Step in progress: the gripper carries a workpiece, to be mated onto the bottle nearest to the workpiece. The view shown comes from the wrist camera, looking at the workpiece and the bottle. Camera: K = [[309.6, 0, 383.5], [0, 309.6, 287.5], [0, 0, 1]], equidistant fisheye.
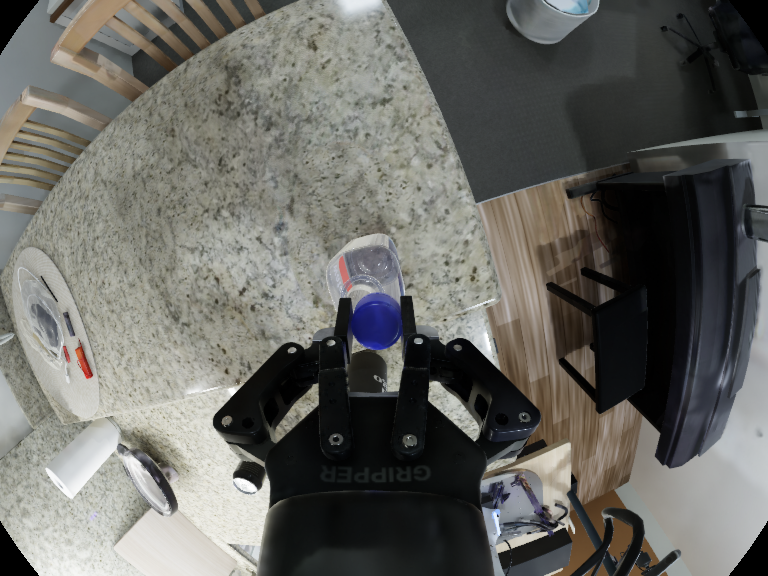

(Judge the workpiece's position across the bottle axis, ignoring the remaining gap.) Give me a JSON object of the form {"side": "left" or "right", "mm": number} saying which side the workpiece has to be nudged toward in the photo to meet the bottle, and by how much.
{"side": "left", "mm": 12.2}
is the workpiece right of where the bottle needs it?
yes
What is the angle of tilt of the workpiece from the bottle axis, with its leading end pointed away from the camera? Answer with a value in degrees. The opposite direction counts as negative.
4
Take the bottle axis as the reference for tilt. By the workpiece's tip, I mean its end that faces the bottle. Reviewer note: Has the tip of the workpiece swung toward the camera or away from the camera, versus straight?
The tip has swung 4° away from the camera.
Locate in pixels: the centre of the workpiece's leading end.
[377, 315]
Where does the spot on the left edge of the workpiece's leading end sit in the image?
[354, 311]
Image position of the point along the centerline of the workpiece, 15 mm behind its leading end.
[377, 322]
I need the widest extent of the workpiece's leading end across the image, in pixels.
48
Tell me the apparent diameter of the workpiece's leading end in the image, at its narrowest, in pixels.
46
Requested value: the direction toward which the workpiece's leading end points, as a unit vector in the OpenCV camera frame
[0.00, -0.20, 0.98]
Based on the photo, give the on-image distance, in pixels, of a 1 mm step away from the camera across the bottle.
1.4
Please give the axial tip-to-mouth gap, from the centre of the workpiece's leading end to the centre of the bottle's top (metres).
0.0100
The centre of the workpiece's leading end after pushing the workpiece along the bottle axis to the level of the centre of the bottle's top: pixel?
[378, 310]
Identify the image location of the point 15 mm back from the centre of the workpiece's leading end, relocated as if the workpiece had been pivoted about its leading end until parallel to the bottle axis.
[377, 324]
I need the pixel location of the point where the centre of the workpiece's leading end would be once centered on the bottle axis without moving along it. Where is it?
[359, 310]
